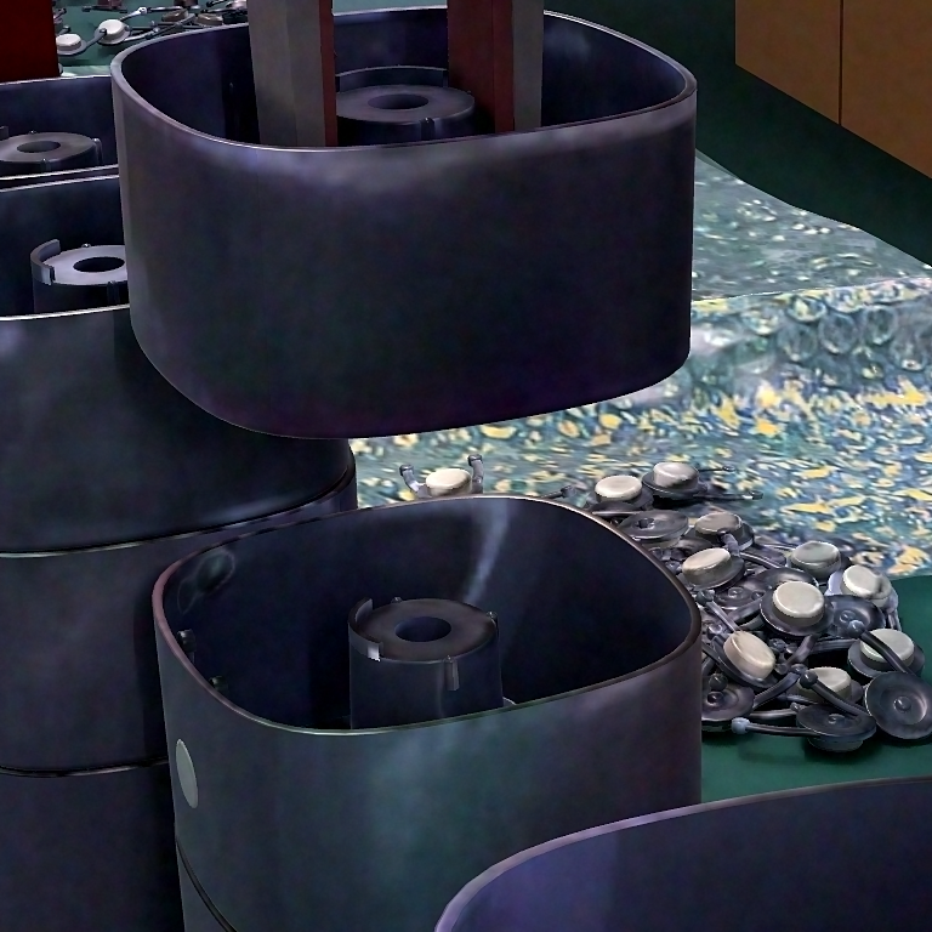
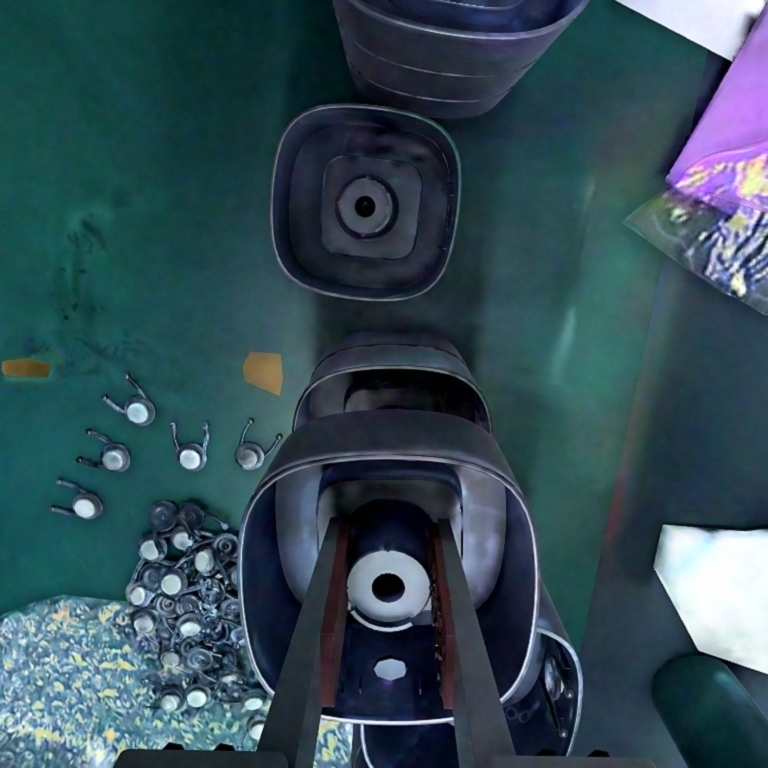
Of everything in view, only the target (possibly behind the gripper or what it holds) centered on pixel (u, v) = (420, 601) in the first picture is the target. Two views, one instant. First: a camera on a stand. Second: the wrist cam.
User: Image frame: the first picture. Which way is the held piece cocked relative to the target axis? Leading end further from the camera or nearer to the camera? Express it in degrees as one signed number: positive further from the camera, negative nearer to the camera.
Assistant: 0

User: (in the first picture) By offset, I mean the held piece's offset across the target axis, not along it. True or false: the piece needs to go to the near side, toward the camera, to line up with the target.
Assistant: True

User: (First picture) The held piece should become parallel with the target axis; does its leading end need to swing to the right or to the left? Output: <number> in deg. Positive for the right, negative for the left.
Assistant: 1
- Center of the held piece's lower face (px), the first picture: [404, 337]
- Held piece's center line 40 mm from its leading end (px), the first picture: [397, 86]
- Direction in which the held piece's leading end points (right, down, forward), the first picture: [0.02, 0.92, 0.38]
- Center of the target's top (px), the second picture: [392, 462]
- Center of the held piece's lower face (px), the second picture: [390, 523]
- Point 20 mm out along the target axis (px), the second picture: [393, 482]
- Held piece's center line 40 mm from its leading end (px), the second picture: [388, 592]
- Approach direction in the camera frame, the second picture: [0.01, -0.26, 0.97]
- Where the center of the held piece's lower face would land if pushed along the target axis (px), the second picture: [389, 472]
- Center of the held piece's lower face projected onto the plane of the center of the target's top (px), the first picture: [418, 589]

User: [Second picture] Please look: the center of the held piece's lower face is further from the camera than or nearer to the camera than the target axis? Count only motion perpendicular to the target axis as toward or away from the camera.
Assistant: Further

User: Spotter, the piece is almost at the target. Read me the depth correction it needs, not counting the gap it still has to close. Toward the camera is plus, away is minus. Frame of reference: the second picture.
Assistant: +4.3 mm
